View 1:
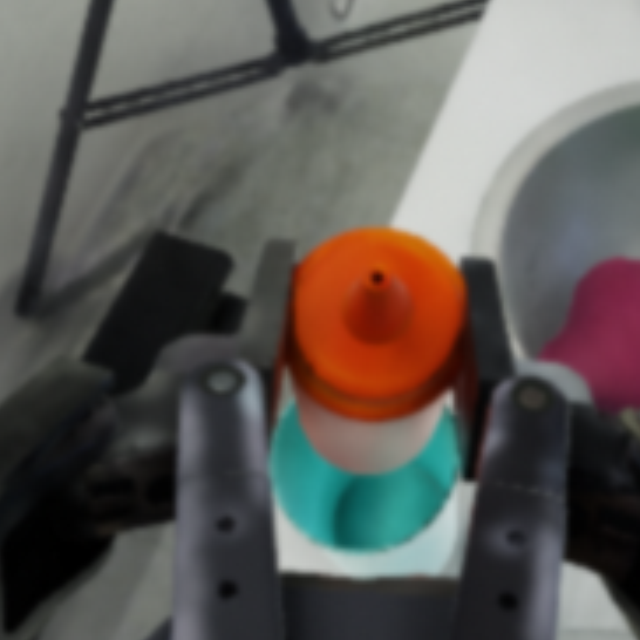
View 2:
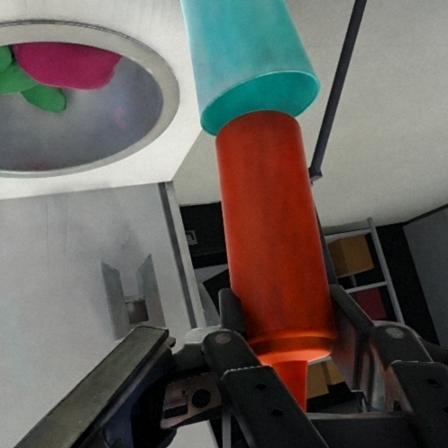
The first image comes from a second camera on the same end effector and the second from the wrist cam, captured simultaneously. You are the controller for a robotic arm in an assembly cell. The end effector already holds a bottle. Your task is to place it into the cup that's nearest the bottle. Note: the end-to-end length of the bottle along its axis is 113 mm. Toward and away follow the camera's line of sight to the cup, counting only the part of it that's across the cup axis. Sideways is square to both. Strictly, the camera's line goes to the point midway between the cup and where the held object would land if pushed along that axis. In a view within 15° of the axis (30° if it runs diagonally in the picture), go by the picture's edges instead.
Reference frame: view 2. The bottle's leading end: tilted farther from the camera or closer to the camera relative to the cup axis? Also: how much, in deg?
Farther, 13 degrees
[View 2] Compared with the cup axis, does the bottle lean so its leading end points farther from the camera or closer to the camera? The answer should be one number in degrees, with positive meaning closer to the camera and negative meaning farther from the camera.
-13
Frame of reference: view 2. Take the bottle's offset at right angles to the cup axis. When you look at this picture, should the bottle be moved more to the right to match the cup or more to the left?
right
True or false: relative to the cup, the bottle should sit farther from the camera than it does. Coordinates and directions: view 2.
False
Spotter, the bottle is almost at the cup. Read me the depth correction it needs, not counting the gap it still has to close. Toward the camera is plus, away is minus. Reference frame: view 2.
+10 mm
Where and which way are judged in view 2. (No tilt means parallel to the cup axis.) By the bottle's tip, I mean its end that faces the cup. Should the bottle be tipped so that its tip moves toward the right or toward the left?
Its tip should move toward the left.
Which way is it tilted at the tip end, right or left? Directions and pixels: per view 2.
right
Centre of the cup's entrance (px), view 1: (364, 451)
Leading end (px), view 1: (369, 401)
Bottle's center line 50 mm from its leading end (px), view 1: (373, 359)
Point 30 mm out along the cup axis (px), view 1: (347, 408)
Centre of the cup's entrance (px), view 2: (259, 108)
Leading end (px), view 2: (257, 136)
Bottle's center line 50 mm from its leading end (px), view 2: (272, 246)
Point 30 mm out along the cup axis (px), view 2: (278, 178)
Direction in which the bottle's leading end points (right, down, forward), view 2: [-0.06, -0.93, 0.35]
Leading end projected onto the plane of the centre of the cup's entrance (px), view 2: (253, 121)
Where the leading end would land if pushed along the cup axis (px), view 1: (372, 410)
